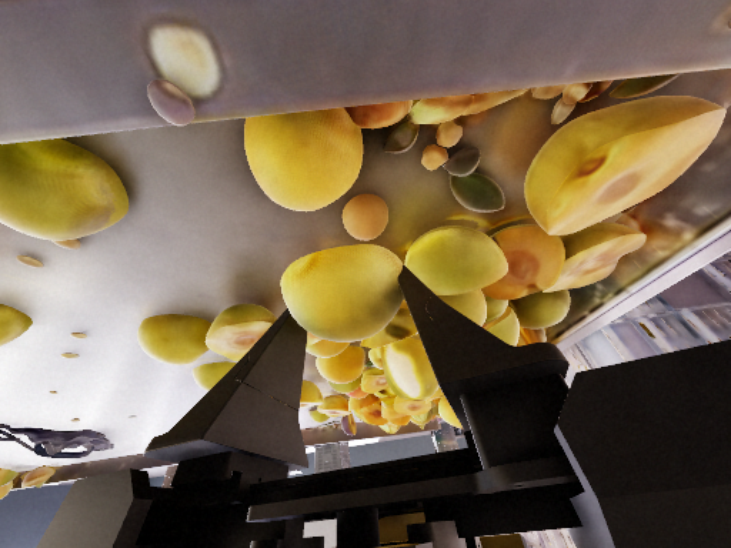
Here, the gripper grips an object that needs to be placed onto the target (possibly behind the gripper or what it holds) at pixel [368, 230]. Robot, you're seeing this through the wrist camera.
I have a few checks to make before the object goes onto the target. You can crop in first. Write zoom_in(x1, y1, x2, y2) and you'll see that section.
zoom_in(270, 200, 450, 380)
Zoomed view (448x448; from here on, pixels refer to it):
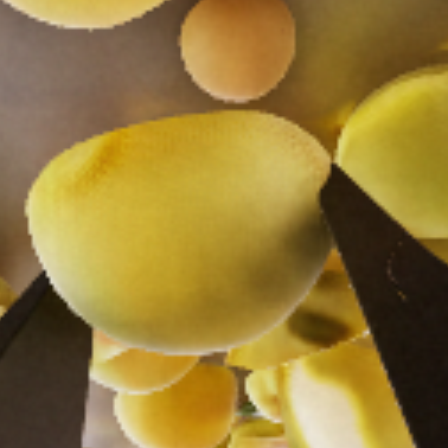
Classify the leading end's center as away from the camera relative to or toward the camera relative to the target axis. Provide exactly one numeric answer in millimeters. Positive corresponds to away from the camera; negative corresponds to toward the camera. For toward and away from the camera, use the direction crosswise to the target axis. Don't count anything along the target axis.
-1.4
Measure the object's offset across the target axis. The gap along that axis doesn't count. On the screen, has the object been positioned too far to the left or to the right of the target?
It has been positioned too far to the left.
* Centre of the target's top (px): [245, 76]
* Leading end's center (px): [185, 205]
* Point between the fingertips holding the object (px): [196, 220]
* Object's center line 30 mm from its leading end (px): [199, 336]
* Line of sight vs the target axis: 44°
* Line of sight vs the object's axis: 54°
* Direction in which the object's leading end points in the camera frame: [-0.14, -0.79, 0.60]
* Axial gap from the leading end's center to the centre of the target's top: 37.4 mm
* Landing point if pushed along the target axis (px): [173, 82]
